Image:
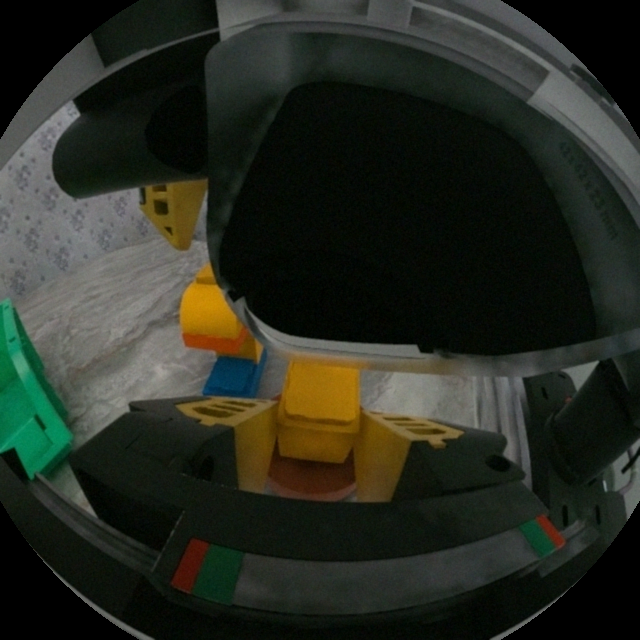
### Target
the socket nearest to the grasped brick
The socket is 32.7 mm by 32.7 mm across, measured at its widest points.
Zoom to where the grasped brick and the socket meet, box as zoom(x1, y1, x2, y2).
zoom(220, 330, 400, 510)
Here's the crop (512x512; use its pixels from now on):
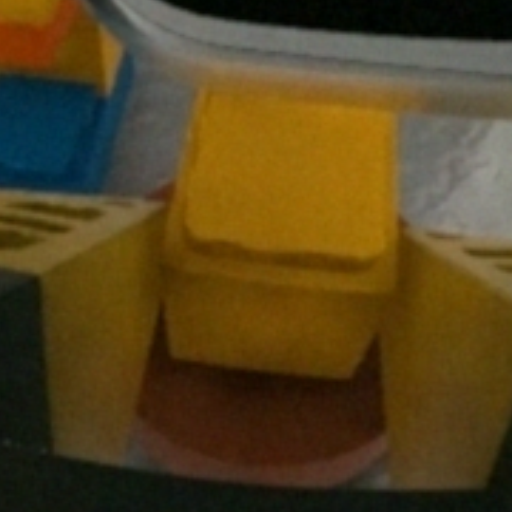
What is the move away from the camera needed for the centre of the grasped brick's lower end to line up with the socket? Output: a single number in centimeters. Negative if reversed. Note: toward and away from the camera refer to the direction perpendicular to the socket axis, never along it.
0.20
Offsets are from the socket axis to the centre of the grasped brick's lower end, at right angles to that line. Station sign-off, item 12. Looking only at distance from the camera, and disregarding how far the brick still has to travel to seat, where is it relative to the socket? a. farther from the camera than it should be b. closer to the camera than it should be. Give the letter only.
b
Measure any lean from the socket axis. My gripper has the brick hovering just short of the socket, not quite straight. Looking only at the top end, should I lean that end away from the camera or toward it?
Away from the camera.
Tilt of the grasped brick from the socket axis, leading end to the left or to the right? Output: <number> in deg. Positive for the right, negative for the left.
-1
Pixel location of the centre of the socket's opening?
(269, 294)
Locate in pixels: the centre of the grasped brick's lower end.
(270, 292)
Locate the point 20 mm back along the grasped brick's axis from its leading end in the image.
(278, 243)
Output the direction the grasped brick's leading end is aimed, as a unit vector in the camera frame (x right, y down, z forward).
[-0.08, 0.76, 0.65]
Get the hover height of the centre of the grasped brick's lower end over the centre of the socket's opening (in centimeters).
0.42
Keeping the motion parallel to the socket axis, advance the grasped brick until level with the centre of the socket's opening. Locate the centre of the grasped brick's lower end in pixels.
(268, 303)
